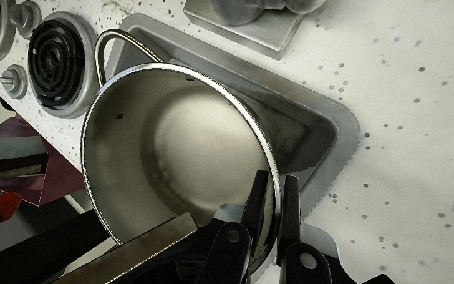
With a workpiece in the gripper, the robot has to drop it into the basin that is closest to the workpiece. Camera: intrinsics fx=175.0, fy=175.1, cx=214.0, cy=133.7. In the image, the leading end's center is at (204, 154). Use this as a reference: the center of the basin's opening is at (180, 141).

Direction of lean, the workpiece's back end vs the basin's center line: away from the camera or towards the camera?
Away

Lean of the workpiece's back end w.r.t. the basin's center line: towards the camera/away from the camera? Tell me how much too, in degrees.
3 deg away

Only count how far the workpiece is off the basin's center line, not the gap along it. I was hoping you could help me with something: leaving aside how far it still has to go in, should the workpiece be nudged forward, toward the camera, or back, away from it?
back

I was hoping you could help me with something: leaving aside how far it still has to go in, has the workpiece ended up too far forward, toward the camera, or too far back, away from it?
forward

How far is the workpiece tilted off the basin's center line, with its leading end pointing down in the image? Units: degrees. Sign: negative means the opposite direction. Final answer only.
-6

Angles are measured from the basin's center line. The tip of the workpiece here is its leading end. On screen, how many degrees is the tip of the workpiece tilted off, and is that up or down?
6°, up

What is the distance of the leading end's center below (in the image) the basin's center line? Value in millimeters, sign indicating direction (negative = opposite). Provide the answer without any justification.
17.9

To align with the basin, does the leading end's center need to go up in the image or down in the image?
Up

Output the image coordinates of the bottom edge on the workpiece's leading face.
(222, 208)

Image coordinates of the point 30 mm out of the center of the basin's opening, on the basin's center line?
(161, 144)

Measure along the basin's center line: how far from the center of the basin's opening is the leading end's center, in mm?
11.5 mm

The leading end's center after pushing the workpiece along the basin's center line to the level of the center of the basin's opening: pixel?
(209, 152)

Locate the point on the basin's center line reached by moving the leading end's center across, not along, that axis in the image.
(173, 142)
